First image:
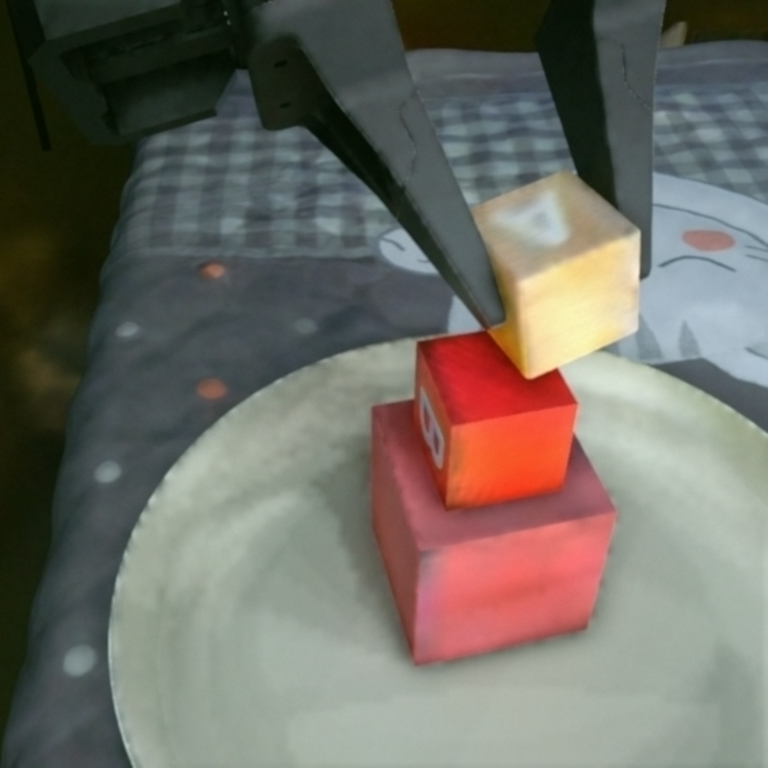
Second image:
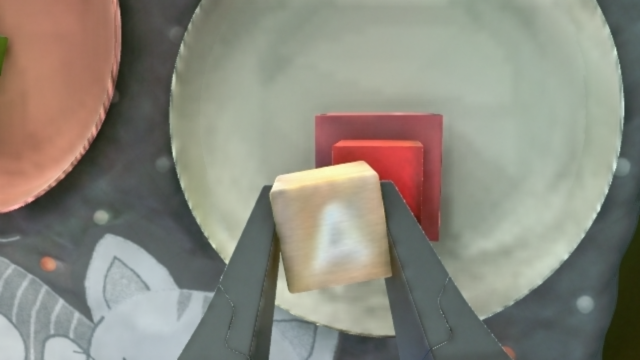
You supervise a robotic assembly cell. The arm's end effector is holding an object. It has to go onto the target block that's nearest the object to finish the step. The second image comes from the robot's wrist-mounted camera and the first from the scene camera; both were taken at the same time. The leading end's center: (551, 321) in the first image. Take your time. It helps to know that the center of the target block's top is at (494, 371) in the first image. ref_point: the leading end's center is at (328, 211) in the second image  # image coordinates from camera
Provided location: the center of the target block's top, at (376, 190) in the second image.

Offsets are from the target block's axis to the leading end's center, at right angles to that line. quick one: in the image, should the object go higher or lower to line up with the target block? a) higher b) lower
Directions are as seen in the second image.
a
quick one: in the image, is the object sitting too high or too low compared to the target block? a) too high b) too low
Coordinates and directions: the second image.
b
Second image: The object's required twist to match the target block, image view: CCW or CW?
CW
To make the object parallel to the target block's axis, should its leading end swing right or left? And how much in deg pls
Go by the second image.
10° right
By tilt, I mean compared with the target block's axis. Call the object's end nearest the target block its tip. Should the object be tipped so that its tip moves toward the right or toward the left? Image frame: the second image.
Its tip should move toward the right.
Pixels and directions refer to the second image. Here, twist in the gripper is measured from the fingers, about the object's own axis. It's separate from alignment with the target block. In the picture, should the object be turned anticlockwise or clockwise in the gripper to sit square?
clockwise
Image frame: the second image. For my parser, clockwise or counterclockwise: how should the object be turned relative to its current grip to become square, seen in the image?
clockwise
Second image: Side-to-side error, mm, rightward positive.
-15.4 mm
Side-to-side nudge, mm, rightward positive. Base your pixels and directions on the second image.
15.4 mm
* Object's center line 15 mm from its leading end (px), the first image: (548, 271)
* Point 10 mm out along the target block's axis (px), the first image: (497, 338)
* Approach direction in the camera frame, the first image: [0.00, 0.73, 0.68]
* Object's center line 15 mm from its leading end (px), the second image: (330, 222)
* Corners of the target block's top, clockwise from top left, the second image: (331, 145), (423, 145), (421, 235), (331, 232)
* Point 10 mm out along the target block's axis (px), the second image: (375, 196)
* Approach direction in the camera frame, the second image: [0.14, -0.16, 0.98]
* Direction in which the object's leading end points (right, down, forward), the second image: [-0.03, -0.15, 0.99]
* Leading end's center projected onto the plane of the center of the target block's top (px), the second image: (330, 206)
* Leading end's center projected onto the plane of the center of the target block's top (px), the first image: (547, 344)
